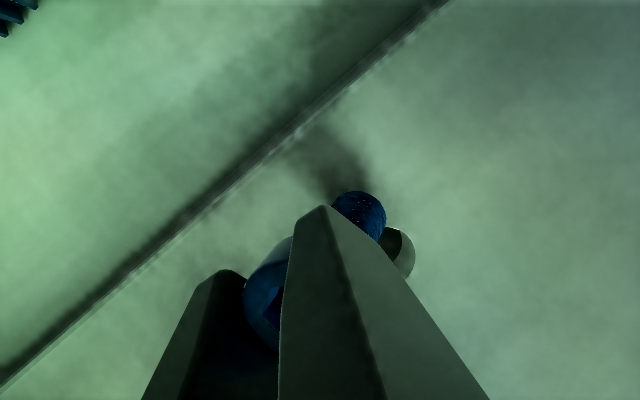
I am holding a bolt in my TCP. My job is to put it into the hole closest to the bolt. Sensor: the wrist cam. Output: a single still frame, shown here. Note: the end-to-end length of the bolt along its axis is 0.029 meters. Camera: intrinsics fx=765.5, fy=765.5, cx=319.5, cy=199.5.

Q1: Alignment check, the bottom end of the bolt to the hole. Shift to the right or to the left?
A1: right
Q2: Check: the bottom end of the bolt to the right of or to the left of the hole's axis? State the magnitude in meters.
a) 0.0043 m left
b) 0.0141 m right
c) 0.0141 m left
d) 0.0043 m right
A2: a
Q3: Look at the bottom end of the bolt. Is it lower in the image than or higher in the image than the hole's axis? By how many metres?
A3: higher, 0.0067 m
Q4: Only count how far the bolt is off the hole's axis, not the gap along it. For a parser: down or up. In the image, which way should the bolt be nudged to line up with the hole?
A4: down
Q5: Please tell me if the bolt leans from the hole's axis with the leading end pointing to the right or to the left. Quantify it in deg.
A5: right, 19°
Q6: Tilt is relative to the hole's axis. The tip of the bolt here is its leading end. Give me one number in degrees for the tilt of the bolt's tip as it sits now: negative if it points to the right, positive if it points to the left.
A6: -19°
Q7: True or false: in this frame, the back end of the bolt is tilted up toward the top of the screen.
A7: False
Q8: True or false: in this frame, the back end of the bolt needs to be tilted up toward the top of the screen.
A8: True
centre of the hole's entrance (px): [384, 257]
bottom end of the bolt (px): [358, 216]
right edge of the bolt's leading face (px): [386, 219]
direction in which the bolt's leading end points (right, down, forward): [0.30, -0.36, 0.88]
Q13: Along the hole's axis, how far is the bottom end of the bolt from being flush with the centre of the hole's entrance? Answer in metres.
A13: Hard to tell when looking along the axis: probably 0.0000 to 0.0070 m. A look from the side would settle it.
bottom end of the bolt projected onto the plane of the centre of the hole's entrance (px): [356, 212]
